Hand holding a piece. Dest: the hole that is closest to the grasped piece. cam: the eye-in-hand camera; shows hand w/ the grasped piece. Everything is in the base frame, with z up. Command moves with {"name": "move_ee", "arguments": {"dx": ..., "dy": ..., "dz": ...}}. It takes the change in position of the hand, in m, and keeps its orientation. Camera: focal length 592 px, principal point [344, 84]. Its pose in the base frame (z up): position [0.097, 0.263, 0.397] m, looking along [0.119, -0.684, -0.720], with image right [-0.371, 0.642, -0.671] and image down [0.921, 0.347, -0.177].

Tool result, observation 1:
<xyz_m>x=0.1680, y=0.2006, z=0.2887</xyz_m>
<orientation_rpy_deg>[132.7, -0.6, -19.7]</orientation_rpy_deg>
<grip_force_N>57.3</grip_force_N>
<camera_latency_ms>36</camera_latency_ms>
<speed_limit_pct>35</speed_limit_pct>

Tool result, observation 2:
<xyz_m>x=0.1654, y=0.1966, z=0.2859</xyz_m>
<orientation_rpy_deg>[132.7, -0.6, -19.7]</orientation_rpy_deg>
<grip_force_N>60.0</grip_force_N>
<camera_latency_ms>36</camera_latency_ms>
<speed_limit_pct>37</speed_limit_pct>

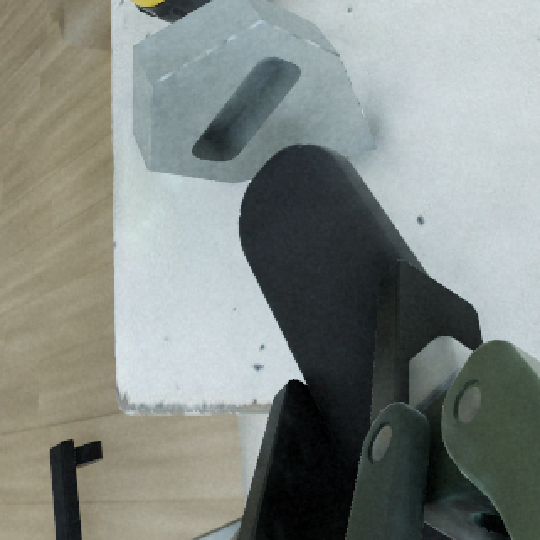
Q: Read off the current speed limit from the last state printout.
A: 37%
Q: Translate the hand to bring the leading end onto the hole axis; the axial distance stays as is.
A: {"name": "move_ee", "arguments": {"dx": -0.0042, "dy": 0.0014, "dz": 0.0032}}
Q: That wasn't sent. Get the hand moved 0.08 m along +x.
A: {"name": "move_ee", "arguments": {"dx": 0.0800, "dy": 0.0000, "dz": 0.0000}}
